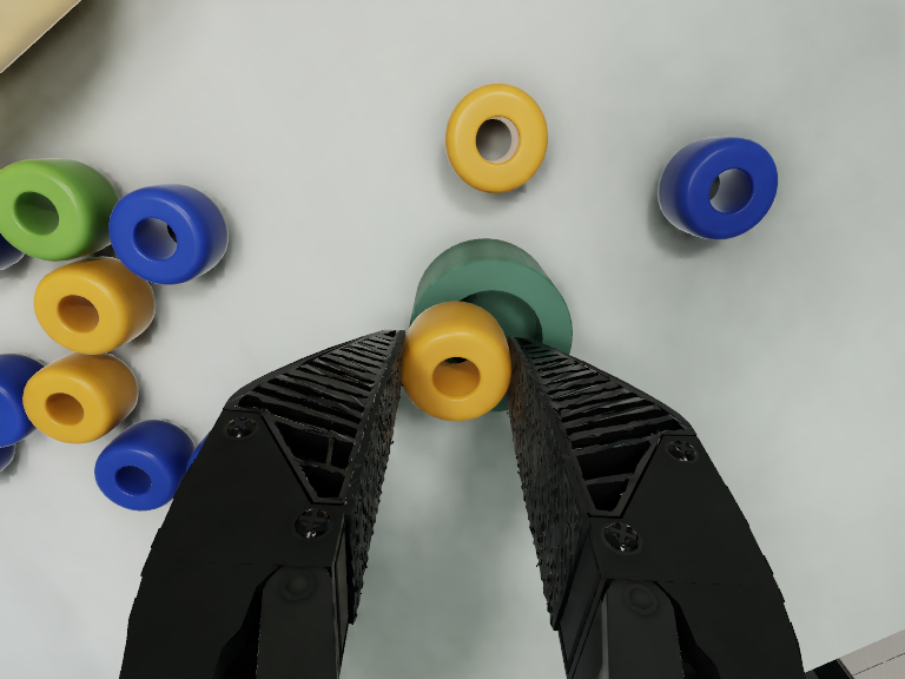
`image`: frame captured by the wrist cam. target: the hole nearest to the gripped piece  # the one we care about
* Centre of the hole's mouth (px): (490, 340)
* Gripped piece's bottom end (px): (455, 344)
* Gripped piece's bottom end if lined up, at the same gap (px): (491, 342)
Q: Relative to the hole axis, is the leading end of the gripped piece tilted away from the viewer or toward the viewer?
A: Toward
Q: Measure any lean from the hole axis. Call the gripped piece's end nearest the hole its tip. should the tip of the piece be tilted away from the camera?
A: yes
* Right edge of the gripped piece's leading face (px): (503, 338)
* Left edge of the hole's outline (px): (439, 347)
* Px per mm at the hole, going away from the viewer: 3.3
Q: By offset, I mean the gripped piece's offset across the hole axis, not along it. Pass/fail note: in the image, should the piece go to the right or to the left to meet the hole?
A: To the right
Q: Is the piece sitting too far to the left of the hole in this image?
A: Yes
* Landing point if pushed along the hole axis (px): (455, 342)
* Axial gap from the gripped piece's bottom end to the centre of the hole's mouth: 1 mm
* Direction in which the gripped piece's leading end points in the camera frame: [-0.01, -0.44, 0.90]
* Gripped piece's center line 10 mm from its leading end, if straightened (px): (455, 358)
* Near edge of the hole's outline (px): (485, 290)
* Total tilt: 5°
